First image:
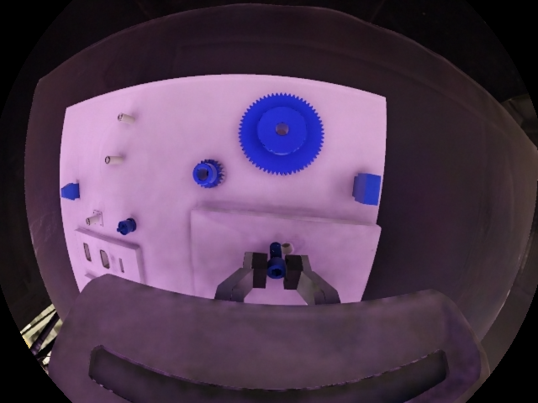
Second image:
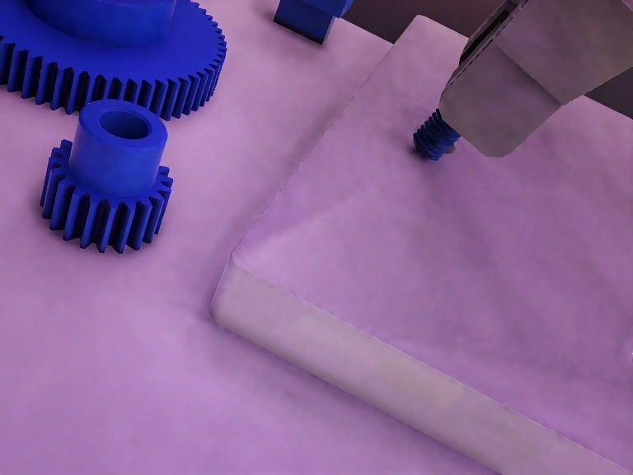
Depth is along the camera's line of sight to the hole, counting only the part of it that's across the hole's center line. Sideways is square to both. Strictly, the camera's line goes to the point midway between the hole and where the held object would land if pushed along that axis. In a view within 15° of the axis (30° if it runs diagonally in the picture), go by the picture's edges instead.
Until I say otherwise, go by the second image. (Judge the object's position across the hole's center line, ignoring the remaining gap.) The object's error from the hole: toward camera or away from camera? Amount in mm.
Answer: Toward camera, 8.5 mm.

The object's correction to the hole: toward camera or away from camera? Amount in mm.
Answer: Away from camera, 8.5 mm.

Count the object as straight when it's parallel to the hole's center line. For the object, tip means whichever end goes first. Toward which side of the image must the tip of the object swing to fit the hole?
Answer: Right

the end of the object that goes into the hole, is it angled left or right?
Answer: left

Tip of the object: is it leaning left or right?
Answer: Left.

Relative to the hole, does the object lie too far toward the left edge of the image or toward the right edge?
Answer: It lies too far toward the left edge.
